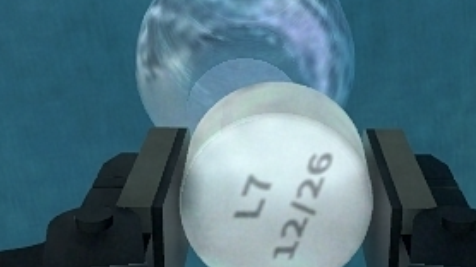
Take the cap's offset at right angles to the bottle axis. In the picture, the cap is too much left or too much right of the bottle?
Too much right
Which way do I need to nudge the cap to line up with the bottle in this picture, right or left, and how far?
Left, 5.6 mm
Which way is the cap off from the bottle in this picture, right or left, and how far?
Right, 5.6 mm
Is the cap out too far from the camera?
No
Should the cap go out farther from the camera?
Yes
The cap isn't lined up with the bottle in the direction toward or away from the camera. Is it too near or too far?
Too near
